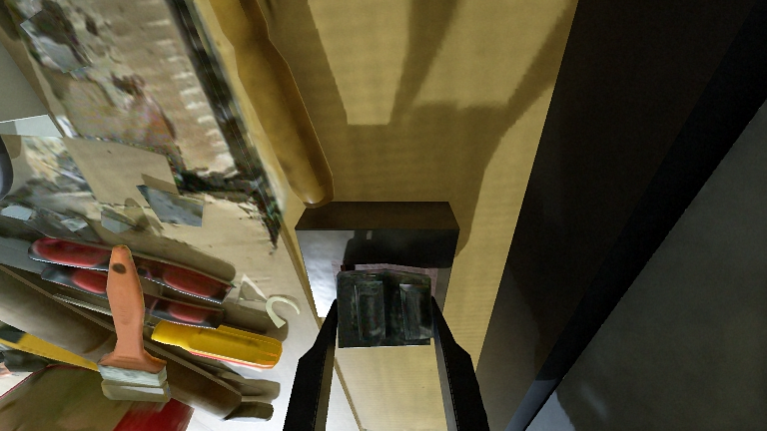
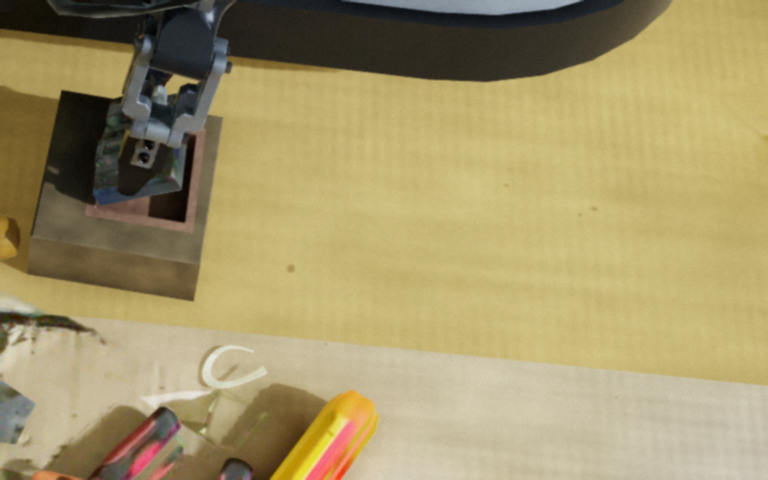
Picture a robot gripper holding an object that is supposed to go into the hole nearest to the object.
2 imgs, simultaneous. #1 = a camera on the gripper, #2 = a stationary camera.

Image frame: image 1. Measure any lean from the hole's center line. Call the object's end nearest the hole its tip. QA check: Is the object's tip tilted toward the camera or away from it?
The tip is tilted 31° away from the camera.
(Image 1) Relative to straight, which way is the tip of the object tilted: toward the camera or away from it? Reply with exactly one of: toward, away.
away
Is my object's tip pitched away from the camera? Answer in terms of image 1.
Yes.
